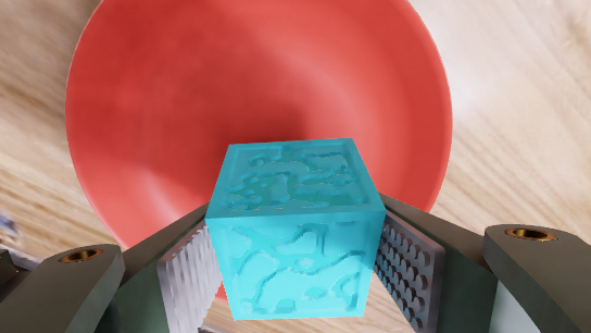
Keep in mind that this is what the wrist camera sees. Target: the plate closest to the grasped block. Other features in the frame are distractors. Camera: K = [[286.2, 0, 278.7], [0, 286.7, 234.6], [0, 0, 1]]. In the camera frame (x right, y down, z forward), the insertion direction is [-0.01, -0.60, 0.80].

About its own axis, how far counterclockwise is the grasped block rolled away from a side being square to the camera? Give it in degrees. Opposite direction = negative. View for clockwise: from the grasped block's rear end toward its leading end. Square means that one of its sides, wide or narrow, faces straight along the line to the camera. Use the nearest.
-1

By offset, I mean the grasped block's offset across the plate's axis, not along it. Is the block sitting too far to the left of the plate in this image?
No

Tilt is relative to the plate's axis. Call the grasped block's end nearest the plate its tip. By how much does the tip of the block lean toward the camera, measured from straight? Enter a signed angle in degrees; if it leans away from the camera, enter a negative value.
4°

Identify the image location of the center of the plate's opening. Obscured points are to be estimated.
(262, 188)

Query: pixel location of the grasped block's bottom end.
(292, 193)

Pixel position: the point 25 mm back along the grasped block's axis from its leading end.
(293, 227)

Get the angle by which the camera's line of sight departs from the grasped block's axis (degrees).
33

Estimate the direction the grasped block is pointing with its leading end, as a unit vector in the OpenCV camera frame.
[0.01, -0.65, 0.76]

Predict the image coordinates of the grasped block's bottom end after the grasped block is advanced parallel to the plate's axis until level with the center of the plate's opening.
(291, 189)

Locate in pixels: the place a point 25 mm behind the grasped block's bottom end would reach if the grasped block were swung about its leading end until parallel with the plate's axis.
(294, 223)
